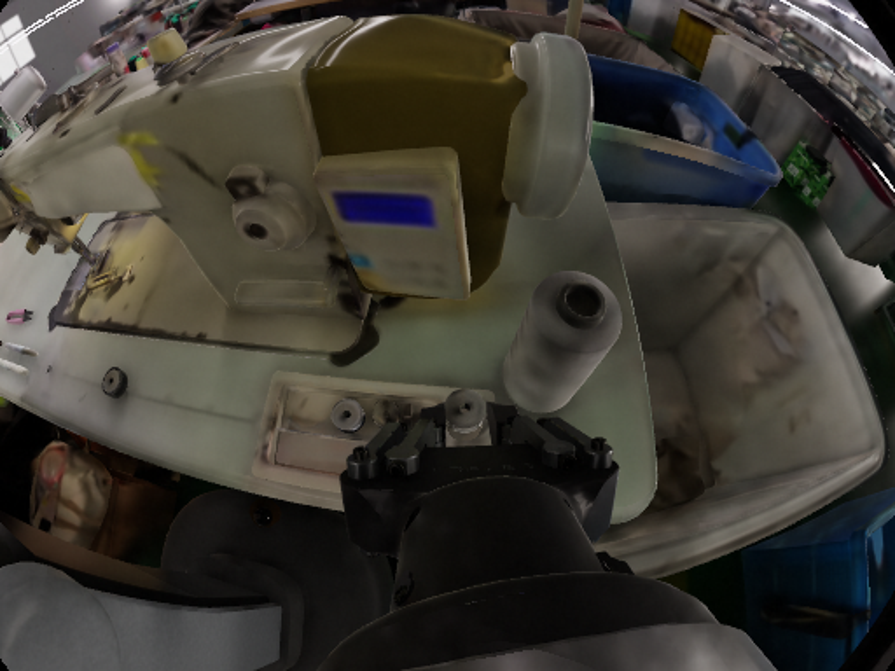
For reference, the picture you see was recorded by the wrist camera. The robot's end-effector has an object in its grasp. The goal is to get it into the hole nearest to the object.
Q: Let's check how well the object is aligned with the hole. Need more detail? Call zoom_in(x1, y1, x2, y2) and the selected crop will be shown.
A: zoom_in(370, 320, 550, 500)
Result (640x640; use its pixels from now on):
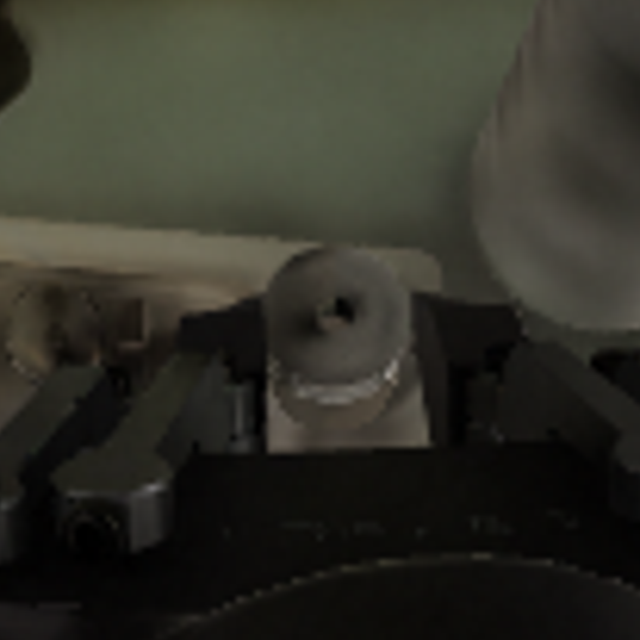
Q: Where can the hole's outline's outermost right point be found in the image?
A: (397, 367)
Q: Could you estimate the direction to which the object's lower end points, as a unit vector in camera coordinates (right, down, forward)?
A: [0.01, 0.49, 0.87]
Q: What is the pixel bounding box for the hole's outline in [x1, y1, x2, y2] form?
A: [267, 306, 397, 431]
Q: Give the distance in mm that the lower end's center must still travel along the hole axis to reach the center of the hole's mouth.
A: Hard to tell from nearly end-on: probably 29 to 59 mm. A look from the side would help.
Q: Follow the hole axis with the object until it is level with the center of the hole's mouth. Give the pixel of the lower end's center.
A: (320, 395)
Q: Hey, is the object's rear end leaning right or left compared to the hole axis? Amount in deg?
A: Unclear from this view: probably between 13° left and 16° right. A closer look or another angle would help.
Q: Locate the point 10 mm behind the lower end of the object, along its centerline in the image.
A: (334, 315)
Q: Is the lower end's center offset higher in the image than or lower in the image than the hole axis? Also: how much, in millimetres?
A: lower, 5.9 mm
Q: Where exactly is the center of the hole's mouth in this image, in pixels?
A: (332, 368)
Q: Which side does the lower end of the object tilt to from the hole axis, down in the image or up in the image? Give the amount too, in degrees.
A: Hard to tell from this view: somewhere between 17° up and 13° down. A closer look or another angle would help.
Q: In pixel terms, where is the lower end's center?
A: (332, 333)
